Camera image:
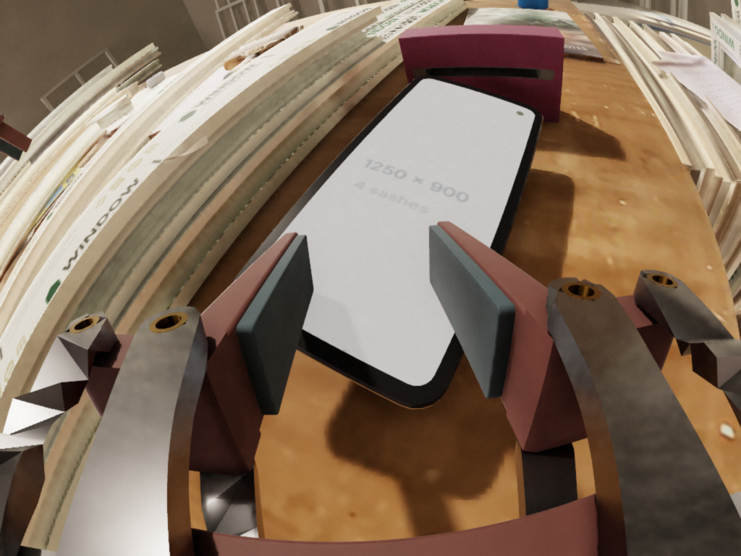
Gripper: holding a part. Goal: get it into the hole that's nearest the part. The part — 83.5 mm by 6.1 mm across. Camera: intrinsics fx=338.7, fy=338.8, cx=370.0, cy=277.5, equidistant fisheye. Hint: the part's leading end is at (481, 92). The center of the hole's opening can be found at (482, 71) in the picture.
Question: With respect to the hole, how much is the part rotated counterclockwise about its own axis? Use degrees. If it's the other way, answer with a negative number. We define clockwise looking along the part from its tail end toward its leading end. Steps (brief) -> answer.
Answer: Across its leading end, its midline runs from (429, 78) to (534, 111)
Matched to the hole, that would run from (430, 88) to (536, 100)
So it's rolled about 13° clockwise
Answer: -13
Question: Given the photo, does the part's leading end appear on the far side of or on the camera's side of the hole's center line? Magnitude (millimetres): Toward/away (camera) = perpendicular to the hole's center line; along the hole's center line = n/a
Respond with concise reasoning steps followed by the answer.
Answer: Leading end at (481, 92), hole at (482, 71)
Gap along the axis ≈ 37.7 mm
Pushed straight in, it lands at (482, 71)
Its miss has a component of 0.0 px away from the camera
Scale that way ≈ 1.22 px/mm
Offset = 0.0 / 1.22 = 0.0 mm
Answer: 0.0 mm
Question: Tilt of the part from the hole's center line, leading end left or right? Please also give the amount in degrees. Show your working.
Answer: Leading end at (481, 92)
50 mm back along its center line: (457, 129)
If it were straight, that would be at (478, 132)
The difference has a component of 21.2 px left
At about 1.92 px/mm, that's 21.2 / 1.92 = 11.0 mm
Its tail end leans asin(11.0 / 50) = 13° that way, so its leading end points right
Answer: right, 13°
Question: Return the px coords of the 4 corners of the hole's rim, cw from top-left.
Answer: (425, 68), (540, 69), (540, 78), (426, 76)
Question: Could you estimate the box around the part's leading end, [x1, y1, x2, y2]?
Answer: [429, 74, 534, 112]
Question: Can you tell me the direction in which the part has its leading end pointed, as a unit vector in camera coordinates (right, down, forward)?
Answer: [0.48, -0.77, 0.42]
